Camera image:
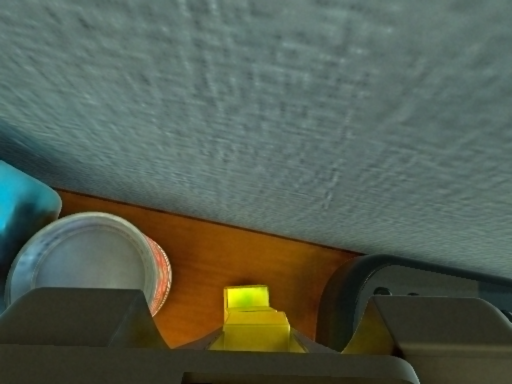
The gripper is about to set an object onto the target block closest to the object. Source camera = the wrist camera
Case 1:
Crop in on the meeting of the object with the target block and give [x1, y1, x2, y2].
[200, 254, 330, 384]
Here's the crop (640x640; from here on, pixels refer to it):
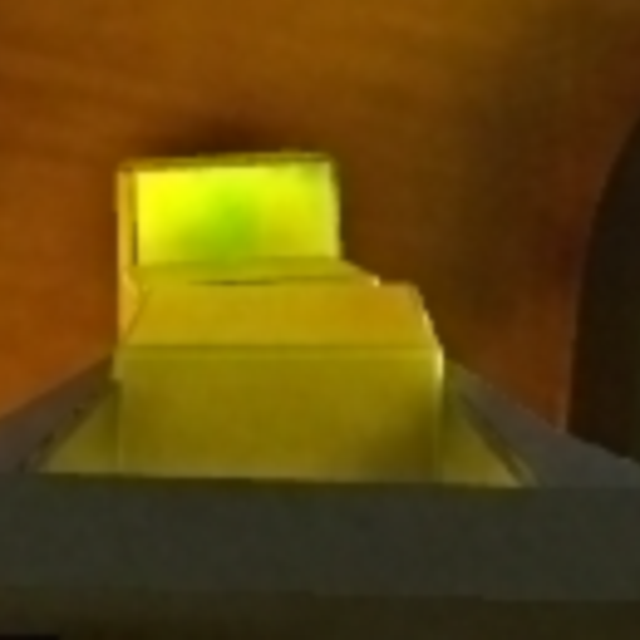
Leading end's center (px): (282, 424)
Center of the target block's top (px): (265, 422)
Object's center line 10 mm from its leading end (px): (281, 453)
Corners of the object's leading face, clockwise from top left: (144, 281), (420, 282), (425, 573), (139, 572)
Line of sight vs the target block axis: 13°
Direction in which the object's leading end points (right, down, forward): [0.01, 0.19, 0.98]
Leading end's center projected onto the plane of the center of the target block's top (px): (262, 400)

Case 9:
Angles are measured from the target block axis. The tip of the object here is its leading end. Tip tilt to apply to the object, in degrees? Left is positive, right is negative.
+10°

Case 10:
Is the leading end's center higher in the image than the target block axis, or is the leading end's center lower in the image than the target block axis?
Higher

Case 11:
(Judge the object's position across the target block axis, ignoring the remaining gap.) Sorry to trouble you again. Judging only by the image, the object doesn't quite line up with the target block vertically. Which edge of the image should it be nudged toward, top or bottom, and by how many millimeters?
Bottom, 2.3 mm

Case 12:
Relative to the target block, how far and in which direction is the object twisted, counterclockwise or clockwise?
It's twisted 2° clockwise.

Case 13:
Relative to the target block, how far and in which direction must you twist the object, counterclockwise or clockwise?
Twist it 2° counterclockwise.

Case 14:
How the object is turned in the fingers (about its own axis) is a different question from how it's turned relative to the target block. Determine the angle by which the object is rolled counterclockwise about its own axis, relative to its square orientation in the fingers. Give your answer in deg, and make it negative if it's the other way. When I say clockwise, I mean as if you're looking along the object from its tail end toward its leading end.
1
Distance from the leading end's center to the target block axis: 2.3 mm
